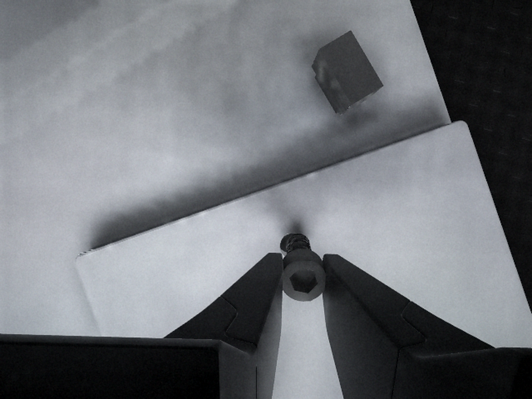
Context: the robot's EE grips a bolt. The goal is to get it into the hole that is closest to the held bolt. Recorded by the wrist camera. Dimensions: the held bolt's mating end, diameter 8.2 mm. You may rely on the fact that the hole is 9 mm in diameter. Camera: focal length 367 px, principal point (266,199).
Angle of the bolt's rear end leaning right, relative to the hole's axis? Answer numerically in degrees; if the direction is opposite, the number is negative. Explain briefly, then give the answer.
Leading end at (297,244)
20 mm back along its center line: (301,268)
If it were straight, that would be at (305,253)
The difference has a component of 4.0 px left
At about 3.4 px/mm, that's 4.0 / 3.4 = 1.2 mm
Its rear end leans asin(1.2 / 20) = 3° that way, so its leading end points right
=> -3
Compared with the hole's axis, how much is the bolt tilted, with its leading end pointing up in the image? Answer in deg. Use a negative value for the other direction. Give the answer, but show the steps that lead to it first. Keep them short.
Leading end at (297,244)
20 mm back along its center line: (301,268)
If it were straight, that would be at (305,253)
The difference has a component of 15.3 px down in the image
At about 3.41 px/mm, that's 15.3 / 3.41 = 4.5 mm
Its rear end leans asin(4.5 / 20) = 13° that way, so its leading end points up in the image
=> +13
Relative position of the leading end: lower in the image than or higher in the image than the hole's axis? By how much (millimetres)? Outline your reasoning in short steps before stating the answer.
Leading end at (297,244), hole at (292,245)
Gap along the axis ≈ 4.6 mm
Pushed straight in, it lands at (296,242)
Its miss has a component of 3.2 px up in the image
Scale that way ≈ 2.78 px/mm
Offset = 3.2 / 2.78 = 1.2 mm
=> higher, 1.2 mm
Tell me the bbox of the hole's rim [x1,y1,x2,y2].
[280, 233, 305, 258]
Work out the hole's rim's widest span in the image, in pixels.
25 px
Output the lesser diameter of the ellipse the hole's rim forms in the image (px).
25 px
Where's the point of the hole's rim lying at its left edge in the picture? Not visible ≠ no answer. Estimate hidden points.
(280,245)
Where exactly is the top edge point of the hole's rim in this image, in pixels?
(292,233)
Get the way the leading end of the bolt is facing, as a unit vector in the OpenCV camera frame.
[0.03, -0.23, 0.97]
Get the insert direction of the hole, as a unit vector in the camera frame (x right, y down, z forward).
[-0.03, -0.01, 1.00]
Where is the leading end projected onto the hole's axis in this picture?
(294,247)
